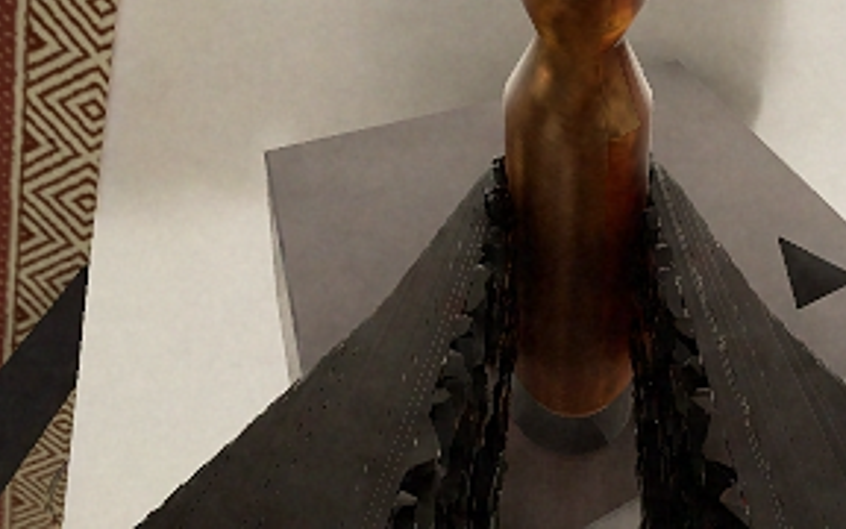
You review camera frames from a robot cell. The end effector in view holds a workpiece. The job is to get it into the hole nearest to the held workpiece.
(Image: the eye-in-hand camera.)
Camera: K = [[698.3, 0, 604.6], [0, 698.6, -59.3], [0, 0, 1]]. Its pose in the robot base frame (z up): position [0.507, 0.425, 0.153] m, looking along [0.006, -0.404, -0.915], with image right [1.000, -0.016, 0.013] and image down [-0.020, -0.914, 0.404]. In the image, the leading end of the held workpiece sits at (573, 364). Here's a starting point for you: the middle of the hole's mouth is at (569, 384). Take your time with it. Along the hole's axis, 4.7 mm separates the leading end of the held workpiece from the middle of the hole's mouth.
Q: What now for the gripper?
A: Swing the workpiece's tail end 5 degrees to the right, pivoting on its leading end. Then guide it straight in.

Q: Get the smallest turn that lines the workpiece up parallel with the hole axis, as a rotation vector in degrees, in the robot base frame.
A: [0, 0, -5]

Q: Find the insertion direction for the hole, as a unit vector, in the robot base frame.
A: [-0.14, -0.99, 0.00]

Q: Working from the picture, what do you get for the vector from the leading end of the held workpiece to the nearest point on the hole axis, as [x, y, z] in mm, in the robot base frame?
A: [-0.1, 0.0, -0.3]

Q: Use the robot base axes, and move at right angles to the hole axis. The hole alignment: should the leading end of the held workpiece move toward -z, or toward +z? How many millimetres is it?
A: 0 mm

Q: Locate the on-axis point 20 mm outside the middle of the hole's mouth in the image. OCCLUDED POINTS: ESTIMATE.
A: (585, 284)

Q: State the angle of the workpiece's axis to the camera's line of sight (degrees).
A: 35 degrees

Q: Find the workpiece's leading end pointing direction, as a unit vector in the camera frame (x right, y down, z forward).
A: [-0.03, 0.92, 0.40]

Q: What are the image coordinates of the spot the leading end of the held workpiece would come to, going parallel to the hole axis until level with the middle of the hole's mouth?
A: (569, 386)

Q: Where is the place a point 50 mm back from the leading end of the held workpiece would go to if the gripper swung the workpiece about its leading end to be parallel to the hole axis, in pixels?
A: (622, 63)

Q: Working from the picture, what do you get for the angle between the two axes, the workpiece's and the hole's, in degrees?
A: 5 degrees
